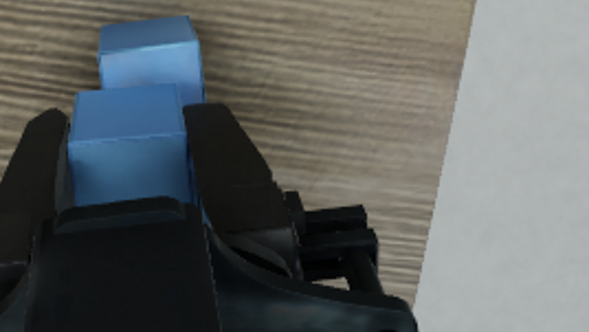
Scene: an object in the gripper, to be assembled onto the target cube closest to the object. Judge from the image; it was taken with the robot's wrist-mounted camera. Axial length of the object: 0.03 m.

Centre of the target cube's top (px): [154, 96]
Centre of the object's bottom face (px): [131, 131]
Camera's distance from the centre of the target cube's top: 20.7 cm
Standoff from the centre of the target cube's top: 3.1 mm
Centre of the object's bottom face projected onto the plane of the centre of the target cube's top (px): [131, 126]
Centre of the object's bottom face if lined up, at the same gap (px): [154, 100]
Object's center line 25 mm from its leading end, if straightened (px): [132, 174]

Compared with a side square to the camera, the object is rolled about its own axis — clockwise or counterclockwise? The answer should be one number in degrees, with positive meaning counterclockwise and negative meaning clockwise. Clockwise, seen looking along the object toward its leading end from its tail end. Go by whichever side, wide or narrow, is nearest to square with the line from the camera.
5

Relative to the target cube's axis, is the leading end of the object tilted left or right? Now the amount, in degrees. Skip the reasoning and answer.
0°

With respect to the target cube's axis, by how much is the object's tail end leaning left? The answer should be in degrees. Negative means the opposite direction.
0

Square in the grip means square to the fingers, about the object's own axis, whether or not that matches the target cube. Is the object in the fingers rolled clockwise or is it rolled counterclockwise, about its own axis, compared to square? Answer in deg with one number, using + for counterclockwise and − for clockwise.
-1

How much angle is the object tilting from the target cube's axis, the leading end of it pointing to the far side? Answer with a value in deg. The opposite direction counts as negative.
-4

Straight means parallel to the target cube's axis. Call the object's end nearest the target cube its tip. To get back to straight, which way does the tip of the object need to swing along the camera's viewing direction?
Away from the camera

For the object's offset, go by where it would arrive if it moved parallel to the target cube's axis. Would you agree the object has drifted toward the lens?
No
